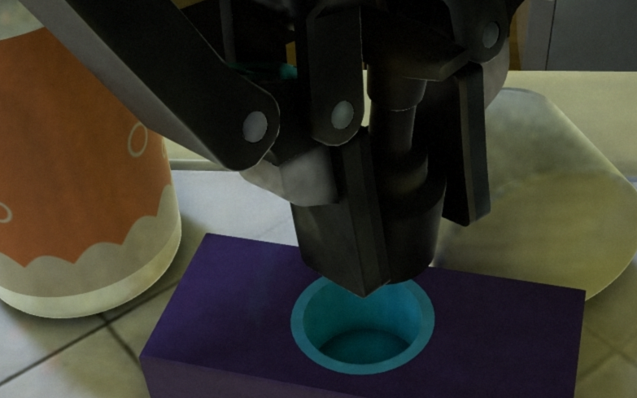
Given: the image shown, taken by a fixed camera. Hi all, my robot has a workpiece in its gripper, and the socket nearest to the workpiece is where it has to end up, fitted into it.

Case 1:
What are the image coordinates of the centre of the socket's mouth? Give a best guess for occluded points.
(362, 317)
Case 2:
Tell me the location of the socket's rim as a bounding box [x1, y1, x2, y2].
[302, 274, 421, 364]
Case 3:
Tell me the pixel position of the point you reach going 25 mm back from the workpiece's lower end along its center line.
(389, 160)
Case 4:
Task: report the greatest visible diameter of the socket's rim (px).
119 px
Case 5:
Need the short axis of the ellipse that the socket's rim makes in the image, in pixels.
89 px
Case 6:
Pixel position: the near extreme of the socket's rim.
(364, 364)
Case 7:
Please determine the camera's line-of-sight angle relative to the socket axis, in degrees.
42.4°
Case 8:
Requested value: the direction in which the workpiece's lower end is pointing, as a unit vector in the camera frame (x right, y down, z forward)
[-0.05, 0.68, 0.73]
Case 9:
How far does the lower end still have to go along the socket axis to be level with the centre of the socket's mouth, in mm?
28 mm
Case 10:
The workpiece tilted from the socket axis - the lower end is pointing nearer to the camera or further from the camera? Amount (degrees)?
further, 5.4°
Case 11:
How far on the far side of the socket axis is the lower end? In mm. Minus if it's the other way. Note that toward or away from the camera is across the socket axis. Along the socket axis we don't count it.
-2
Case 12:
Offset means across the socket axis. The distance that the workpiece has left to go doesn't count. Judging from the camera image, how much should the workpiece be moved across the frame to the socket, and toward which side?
4 mm toward the left
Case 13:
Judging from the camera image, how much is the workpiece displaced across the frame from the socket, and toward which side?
4 mm toward the right
